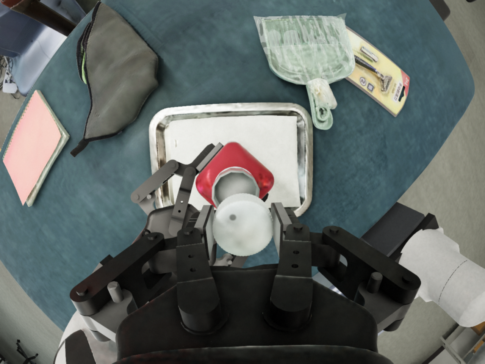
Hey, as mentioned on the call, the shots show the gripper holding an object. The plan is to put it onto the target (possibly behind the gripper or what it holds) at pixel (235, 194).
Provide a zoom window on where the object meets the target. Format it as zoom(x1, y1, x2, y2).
zoom(170, 150, 340, 320)
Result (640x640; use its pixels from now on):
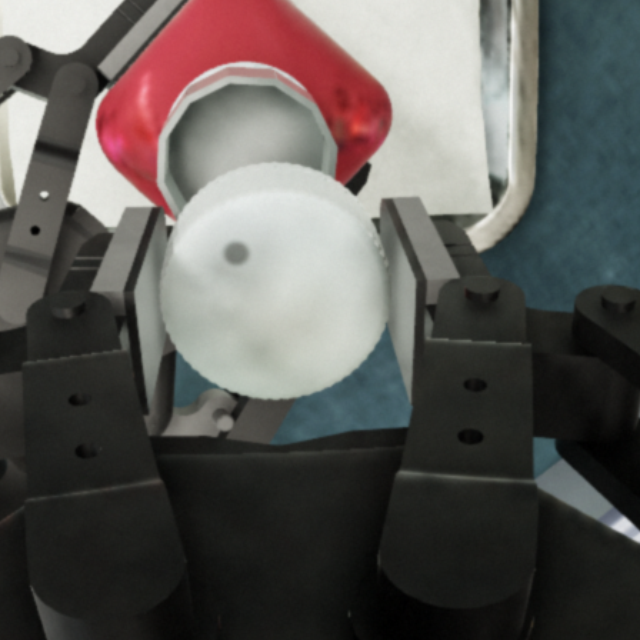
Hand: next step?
Move the object 3.7 mm left and 18.4 mm toward the camera. Then push it straight on.
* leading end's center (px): (273, 264)
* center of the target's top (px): (246, 165)
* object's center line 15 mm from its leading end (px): (276, 296)
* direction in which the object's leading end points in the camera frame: [-0.03, -0.21, 0.98]
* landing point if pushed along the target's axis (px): (272, 254)
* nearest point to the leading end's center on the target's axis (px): (246, 173)
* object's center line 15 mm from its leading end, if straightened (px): (277, 294)
